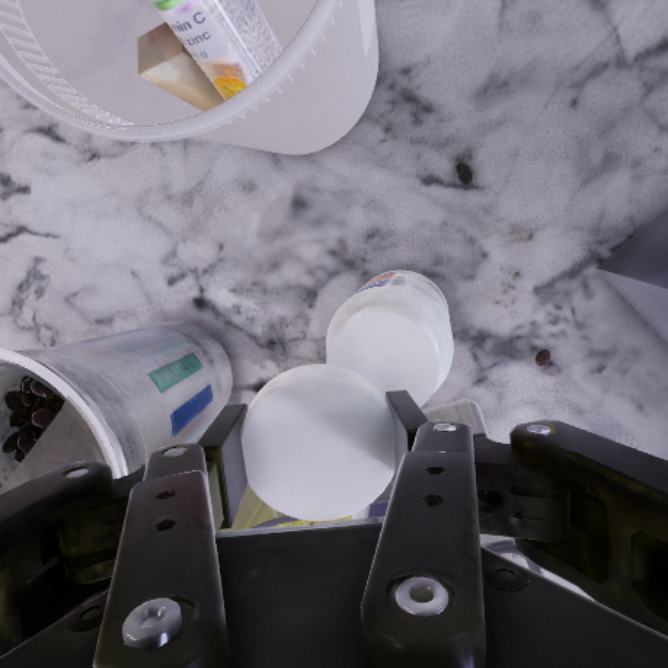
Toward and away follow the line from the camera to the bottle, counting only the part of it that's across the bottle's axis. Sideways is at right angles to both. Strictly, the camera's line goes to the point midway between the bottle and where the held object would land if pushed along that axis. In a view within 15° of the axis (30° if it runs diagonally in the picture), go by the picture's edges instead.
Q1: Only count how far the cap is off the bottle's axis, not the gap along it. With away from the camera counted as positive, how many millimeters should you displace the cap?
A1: -18.5 mm
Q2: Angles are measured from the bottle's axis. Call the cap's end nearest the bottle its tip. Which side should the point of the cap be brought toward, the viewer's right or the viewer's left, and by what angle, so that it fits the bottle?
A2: The viewer's right, 12°
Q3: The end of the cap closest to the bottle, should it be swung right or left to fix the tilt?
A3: It should be swung right.
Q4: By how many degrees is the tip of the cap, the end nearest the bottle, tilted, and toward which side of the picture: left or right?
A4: 12° to the left
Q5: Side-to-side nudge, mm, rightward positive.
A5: 9.4 mm
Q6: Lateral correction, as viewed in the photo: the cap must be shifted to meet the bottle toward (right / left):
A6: Right
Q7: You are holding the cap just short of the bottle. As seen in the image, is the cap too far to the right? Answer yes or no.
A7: No
